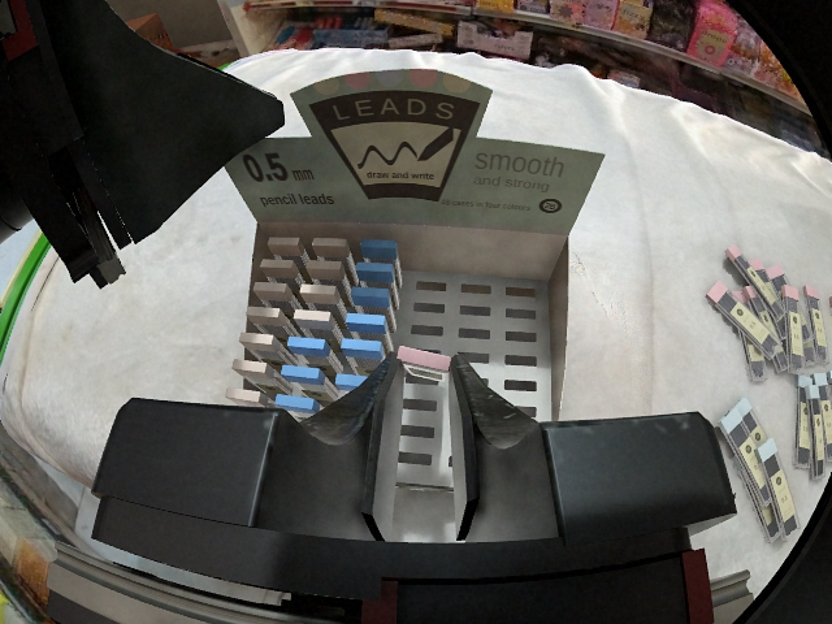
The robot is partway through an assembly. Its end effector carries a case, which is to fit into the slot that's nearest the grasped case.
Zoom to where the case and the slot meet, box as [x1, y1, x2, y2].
[370, 290, 500, 420]
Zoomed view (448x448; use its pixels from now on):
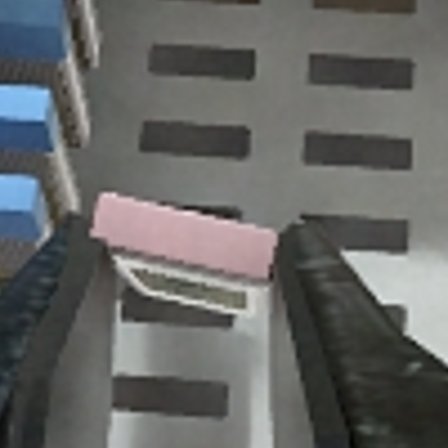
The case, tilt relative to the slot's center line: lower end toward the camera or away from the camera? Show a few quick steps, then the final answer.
If it were straight, the case would be seen about 18° from end-on
It's seen about 4° from end-on
Its tail end leans 18 - 4 = 14° toward the camera, so its lower end points away from the camera
Answer: away
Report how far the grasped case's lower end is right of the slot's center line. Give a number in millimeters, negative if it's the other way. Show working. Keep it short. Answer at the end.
Lower end at (204, 289), slot at (178, 307)
Gap along the axis ≈ 8.1 mm
Pushed straight in, it lands at (205, 305)
Its miss has a component of 27.1 px right
Scale that way ≈ 6.54 px/mm
Offset = 27.1 / 6.54 = 4.1 mm
Answer: 4.1
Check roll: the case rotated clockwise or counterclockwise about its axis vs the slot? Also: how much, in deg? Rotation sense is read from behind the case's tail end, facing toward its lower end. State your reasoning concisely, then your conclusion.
Across its lower end, its midline runs from (144, 276) to (263, 302)
Matched to the slot, that would run from (143, 284) to (265, 294)
So it's rolled about 8° clockwise
Answer: 8 degrees clockwise
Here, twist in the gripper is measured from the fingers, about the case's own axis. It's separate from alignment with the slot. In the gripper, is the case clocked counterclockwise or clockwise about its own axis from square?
clockwise
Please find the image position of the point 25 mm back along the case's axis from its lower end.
(198, 276)
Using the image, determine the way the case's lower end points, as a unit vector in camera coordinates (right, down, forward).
[0.06, 0.22, 0.97]
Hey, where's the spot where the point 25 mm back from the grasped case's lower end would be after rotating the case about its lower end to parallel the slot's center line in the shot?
(200, 232)
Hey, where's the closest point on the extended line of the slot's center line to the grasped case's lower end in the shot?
(176, 291)
